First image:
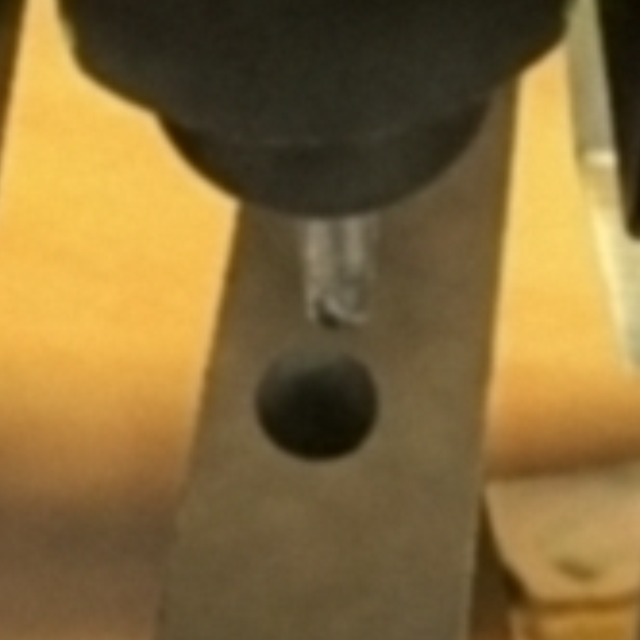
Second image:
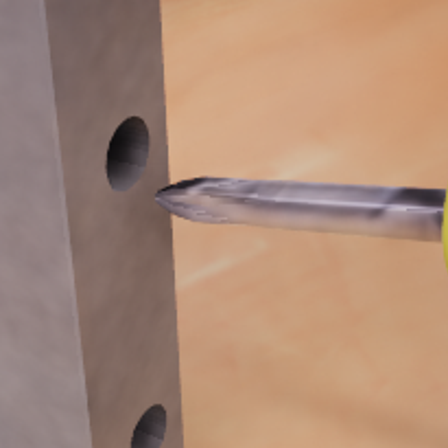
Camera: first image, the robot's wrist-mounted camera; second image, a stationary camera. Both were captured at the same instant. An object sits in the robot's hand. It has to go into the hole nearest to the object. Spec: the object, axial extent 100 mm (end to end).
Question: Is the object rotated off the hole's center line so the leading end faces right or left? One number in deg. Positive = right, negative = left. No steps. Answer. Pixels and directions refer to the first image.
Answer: 4

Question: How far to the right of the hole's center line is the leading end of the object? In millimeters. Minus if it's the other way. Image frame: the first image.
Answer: 1.2

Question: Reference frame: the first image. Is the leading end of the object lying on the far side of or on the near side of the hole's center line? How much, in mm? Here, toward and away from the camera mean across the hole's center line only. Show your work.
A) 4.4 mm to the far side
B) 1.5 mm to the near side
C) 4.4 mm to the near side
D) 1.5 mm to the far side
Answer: The first image: leading end at (342, 323), hole at (317, 402)
The second image: leading end at (157, 196), hole at (128, 154)
Let g be the gap along the axis, d the offset away from the first image's camera, and s the offset to the right in the first image
s ≈ 1.2 mm
In the first image it looks 6.1 mm out along the axis: 0.47 g + 0.88 d - 0.01 s = 6.1
In the second image it looks 4.8 mm out along the axis: 0.85 g + 0.29 d - 0.45 s = 4.8
Solving: g = 4.8 mm, d = 4.4 mm
Final answer: A

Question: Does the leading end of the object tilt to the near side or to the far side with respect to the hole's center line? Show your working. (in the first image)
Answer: Leading end at (342, 323)
30 mm back along its center line: (333, 148)
If it were straight, that would be at (370, 106)
The difference has a component of 44.6 px to the near side
At about 11.93 px/mm, that's 44.6 / 11.93 = 3.7 mm
Its back end leans asin(3.7 / 30) = 7° that way, so its leading end points to the far side
Final answer: far side

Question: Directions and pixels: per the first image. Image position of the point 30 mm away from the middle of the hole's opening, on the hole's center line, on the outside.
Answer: (342, 194)

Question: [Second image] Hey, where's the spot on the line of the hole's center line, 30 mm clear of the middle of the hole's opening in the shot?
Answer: (351, 204)

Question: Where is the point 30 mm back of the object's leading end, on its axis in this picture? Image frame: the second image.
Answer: (396, 213)

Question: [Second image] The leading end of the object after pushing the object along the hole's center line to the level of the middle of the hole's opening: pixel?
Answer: (125, 188)

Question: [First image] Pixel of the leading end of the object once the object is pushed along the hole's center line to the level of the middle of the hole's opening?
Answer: (338, 355)

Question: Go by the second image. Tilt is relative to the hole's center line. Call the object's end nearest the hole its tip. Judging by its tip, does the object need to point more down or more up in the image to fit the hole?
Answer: up

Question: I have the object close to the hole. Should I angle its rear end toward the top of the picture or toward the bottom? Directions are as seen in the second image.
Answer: Bottom
